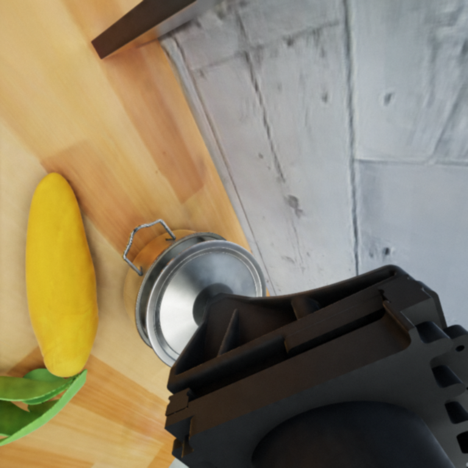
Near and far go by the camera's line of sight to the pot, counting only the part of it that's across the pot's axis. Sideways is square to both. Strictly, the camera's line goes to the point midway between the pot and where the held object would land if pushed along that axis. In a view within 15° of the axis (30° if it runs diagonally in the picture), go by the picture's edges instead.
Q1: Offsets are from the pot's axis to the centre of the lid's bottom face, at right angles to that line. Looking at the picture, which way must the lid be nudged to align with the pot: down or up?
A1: Up
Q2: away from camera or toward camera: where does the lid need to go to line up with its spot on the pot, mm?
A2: toward camera, 4.2 mm
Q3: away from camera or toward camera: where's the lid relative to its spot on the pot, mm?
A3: away from camera, 4.2 mm
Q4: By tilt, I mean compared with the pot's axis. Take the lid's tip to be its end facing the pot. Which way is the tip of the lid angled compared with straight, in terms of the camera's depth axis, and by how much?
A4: Away from the camera, 17.5°
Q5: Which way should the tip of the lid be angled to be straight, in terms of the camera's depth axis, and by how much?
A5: Toward the camera, 17.5°
